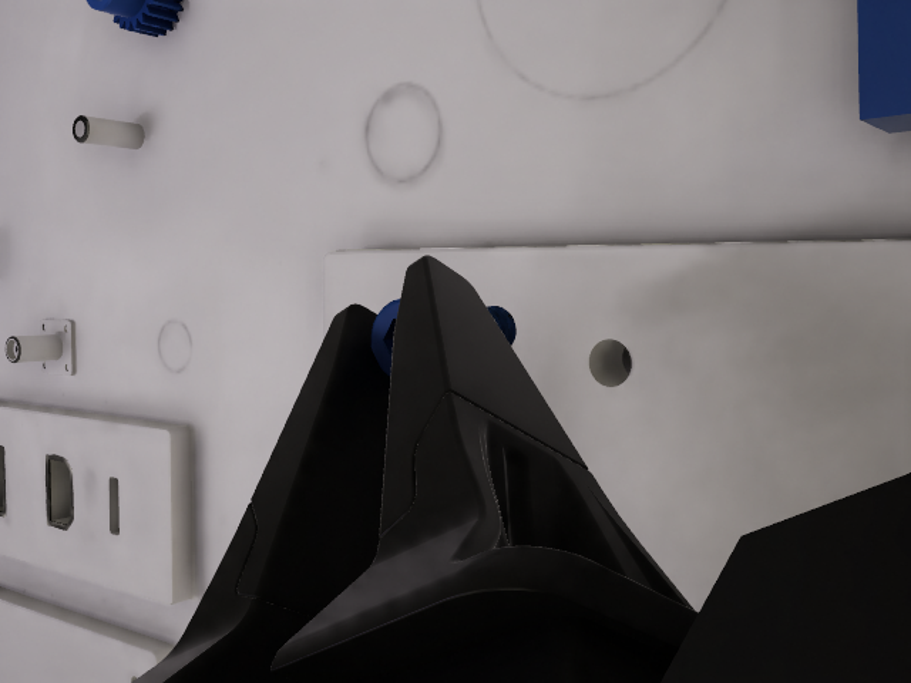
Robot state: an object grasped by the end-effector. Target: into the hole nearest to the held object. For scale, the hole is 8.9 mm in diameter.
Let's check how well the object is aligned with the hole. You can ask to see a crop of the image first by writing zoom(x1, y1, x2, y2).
zoom(420, 190, 690, 460)
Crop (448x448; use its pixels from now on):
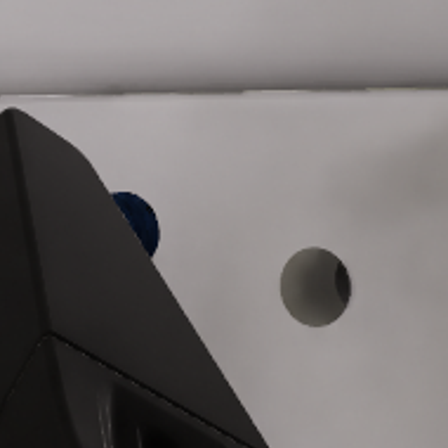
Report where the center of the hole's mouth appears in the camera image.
(314, 287)
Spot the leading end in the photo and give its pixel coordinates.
(126, 230)
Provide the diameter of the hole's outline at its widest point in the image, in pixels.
78 px
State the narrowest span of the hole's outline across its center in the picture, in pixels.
69 px
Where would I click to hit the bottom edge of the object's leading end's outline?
(130, 270)
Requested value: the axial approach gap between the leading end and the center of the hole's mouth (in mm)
28.5 mm
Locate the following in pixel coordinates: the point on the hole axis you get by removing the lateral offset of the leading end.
(182, 305)
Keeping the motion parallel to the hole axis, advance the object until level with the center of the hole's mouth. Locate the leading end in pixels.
(261, 221)
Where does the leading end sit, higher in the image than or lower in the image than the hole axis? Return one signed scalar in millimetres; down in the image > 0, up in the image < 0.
-8.2
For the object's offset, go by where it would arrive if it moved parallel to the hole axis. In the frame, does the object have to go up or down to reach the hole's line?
It has to go down in the frame.
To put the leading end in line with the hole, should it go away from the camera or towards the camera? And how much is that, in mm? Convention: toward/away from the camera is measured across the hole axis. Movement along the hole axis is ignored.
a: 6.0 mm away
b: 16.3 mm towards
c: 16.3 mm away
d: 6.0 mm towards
d
